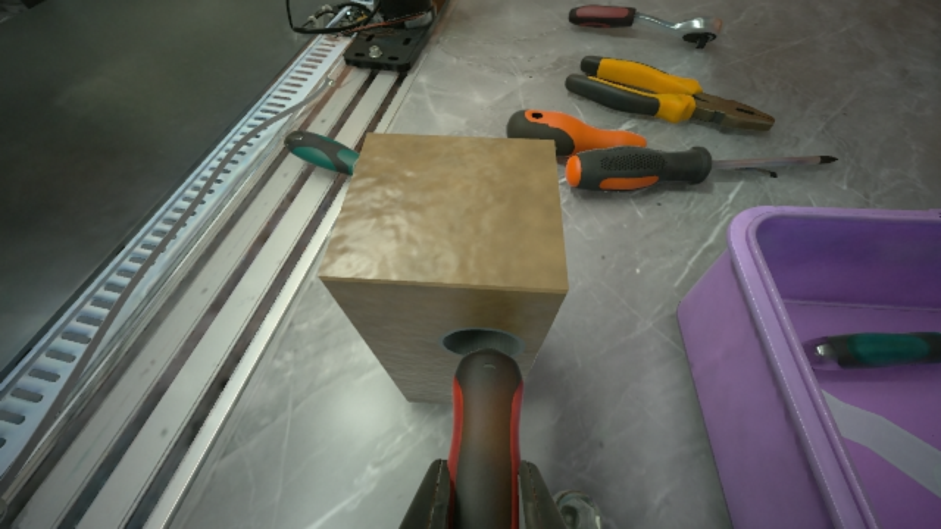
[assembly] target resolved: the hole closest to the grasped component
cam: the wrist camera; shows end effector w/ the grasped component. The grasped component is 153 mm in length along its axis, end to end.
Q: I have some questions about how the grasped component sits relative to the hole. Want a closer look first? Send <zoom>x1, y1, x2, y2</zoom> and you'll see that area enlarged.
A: <zoom>360, 279, 610, 529</zoom>
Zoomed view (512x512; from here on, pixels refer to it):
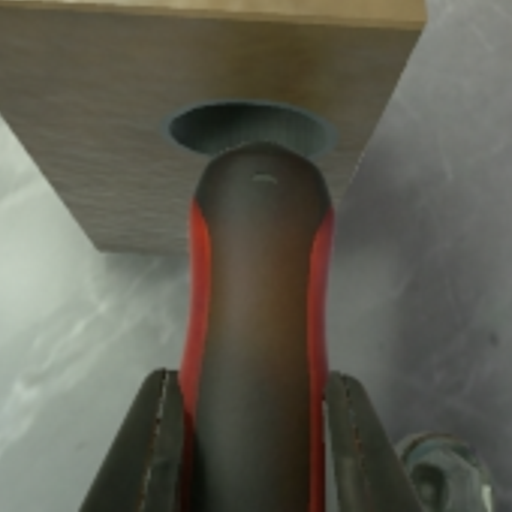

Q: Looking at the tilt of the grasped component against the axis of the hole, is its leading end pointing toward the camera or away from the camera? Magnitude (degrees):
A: 6° toward

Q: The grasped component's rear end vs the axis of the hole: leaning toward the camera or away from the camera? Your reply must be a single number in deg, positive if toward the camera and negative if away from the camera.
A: -6

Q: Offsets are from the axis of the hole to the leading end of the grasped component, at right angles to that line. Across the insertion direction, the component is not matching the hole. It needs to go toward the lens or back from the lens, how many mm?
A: Toward the lens, 2 mm.

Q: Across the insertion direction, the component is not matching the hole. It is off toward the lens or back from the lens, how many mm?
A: Back from the lens, 2 mm.
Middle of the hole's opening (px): (248, 135)
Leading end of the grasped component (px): (264, 147)
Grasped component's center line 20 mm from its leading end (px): (257, 300)
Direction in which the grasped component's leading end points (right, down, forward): [0.07, -0.89, 0.44]
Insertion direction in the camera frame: [0.06, -0.84, 0.54]

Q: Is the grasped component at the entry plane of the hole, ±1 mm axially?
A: Yes
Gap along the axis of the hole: 1 mm
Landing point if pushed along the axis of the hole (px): (264, 141)
